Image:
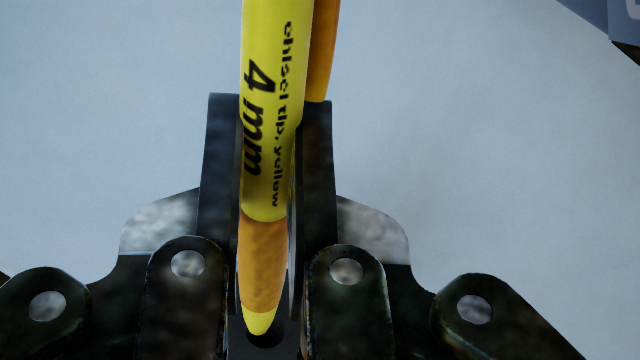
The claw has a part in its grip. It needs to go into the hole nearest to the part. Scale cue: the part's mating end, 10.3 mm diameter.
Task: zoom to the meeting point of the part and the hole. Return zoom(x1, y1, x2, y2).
zoom(160, 190, 330, 360)
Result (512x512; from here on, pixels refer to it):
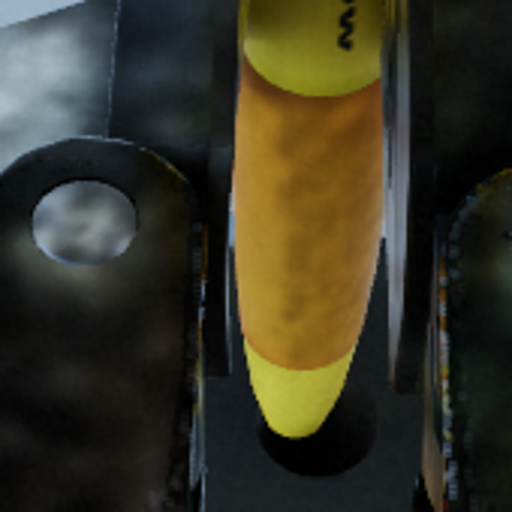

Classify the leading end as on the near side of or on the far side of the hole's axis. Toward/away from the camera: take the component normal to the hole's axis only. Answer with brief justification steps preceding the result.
Leading end at [295, 414], hole at [317, 421]
Gap along the axis ≈ 8.8 mm
Pushed straight in, it lands at [292, 465]
Its miss has a component of 44.7 px to the near side
Scale that way ≈ 9.92 px/mm
Offset = 44.7 / 9.92 = 4.5 mm
=> Near side

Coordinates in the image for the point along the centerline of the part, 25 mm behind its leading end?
[305, 246]

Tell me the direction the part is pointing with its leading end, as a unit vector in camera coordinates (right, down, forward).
[-0.09, 0.67, 0.74]
